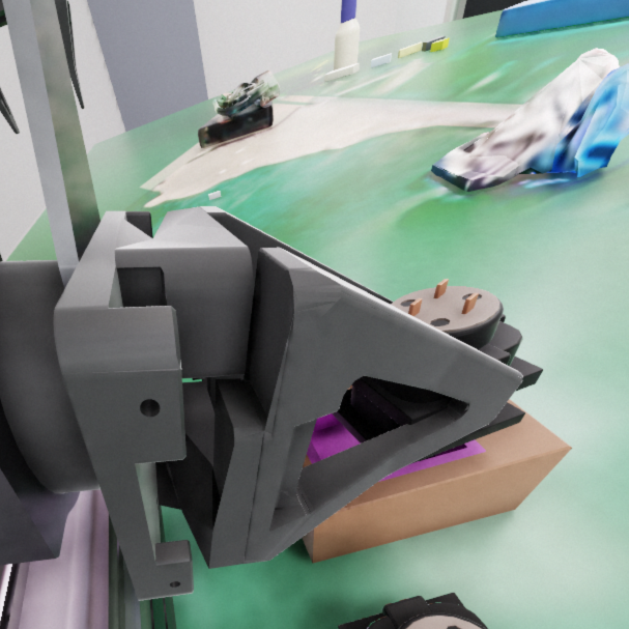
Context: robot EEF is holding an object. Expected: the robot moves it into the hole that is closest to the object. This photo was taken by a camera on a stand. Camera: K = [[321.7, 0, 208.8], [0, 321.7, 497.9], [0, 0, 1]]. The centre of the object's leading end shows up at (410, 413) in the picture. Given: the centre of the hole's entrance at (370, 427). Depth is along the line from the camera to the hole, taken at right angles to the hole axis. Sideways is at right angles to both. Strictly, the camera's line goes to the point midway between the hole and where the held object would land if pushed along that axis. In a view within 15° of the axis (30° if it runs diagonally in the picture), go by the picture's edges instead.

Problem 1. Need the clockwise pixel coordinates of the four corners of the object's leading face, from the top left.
(323, 406), (427, 366), (520, 422), (388, 473)

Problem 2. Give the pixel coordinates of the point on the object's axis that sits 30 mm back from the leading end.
(433, 328)

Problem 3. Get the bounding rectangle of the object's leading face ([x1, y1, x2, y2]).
[323, 366, 520, 473]

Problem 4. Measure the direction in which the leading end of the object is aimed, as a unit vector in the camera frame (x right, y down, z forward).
[0.24, 0.62, 0.75]

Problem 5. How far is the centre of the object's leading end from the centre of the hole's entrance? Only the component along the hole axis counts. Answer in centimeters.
0.9 cm

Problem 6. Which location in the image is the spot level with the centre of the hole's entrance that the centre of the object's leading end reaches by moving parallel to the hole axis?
(404, 433)

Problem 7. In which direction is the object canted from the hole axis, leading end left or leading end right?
right

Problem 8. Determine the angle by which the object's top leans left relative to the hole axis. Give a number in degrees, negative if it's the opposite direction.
2

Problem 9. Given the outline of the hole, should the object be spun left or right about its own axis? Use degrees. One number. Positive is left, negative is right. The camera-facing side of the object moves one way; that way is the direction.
6

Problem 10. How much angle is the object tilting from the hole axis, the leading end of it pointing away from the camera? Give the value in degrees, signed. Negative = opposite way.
-3

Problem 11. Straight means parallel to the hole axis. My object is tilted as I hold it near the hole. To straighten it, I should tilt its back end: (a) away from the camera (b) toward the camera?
b

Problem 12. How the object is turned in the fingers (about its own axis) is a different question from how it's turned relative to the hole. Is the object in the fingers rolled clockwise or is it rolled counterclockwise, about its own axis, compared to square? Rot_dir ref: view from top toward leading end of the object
counterclockwise

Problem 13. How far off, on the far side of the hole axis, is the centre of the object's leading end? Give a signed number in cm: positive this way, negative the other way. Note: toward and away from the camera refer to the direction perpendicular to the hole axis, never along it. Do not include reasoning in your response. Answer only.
-0.1

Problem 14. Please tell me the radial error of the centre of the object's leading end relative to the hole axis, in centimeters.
1.2 cm
